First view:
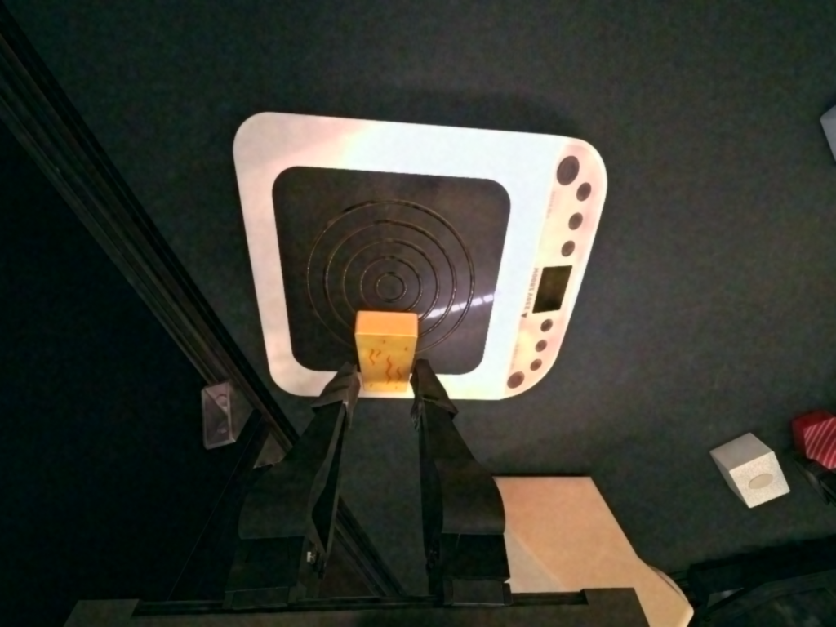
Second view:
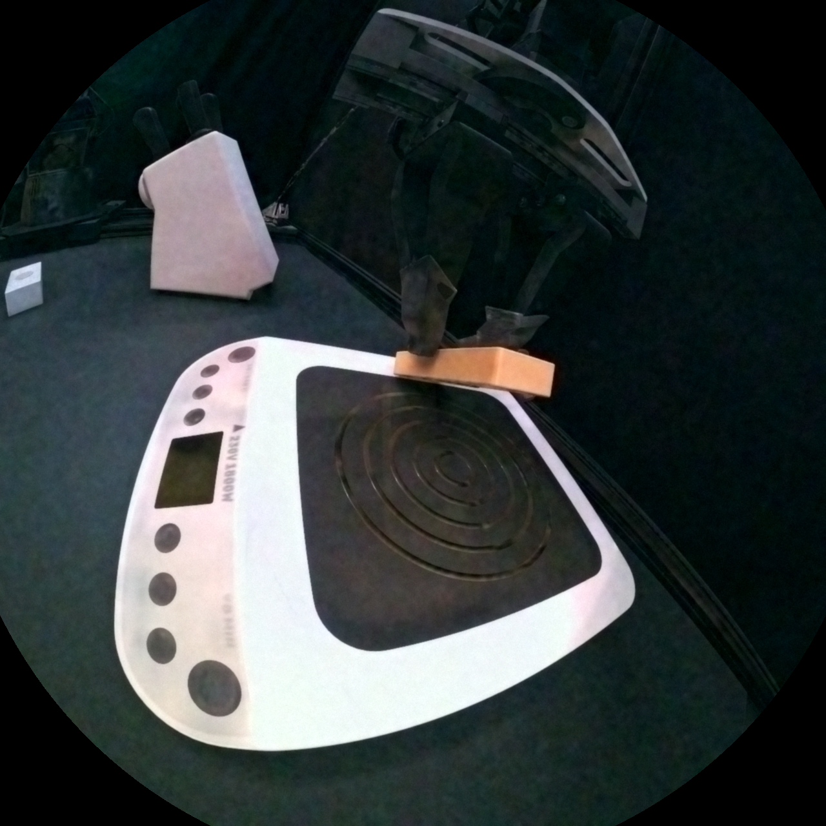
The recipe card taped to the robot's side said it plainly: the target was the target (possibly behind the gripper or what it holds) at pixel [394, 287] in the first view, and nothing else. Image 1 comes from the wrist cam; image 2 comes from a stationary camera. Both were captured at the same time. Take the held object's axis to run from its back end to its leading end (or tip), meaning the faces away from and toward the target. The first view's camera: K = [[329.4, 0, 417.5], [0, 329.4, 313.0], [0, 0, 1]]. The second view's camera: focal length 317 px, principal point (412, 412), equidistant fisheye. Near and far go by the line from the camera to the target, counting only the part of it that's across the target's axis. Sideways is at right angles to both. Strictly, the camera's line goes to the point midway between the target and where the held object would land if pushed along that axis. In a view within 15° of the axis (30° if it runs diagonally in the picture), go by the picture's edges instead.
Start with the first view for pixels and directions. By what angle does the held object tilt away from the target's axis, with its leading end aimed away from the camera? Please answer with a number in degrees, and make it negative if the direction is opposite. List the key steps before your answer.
Leading end at (386, 347)
10 mm back along its center line: (386, 366)
If it were straight, that would be at (386, 359)
The difference has a component of 9.0 px away from the camera
At about 1.68 px/mm, that's 9.0 / 1.68 = 5.4 mm
Its back end leans asin(5.4 / 10) = 33° that way, so its leading end points toward the camera
So: -33

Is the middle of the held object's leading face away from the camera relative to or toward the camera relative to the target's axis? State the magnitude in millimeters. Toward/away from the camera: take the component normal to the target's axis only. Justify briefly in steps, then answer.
The first view: leading end at (386, 347), target at (394, 287)
The second view: leading end at (456, 384), target at (451, 468)
Let g be the gap along the axis, d the offset away from the first view's camera, and s the offset to the right in the first view
s ≈ -2.3 mm
In the first view it looks 31.0 mm out along the axis: 0.38 g + 0.92 d + 0.02 s = 31.0
In the second view it looks 28.1 mm out along the axis: 0.78 g + 0.44 d - 0.44 s = 28.1
Solving: g = 20.5 mm, d = 25.3 mm
So: 25.3 mm away
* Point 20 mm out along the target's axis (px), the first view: (394, 303)
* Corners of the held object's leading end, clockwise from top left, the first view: (356, 308), (417, 311), (407, 374), (365, 373)
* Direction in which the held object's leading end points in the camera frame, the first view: [0.00, -0.86, 0.51]
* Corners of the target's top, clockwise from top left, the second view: (259, 334), (500, 378), (647, 593), (255, 755)
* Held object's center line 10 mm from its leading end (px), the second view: (460, 359)
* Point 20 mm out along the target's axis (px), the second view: (477, 429)
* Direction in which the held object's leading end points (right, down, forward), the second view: [-0.16, 0.98, 0.09]
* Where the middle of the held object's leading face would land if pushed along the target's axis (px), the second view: (435, 423)
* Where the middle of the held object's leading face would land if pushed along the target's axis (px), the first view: (388, 328)

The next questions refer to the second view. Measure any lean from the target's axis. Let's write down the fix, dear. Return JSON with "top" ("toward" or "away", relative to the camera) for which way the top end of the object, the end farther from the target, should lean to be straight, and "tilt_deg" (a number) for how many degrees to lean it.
{"top": "toward", "tilt_deg": 25}
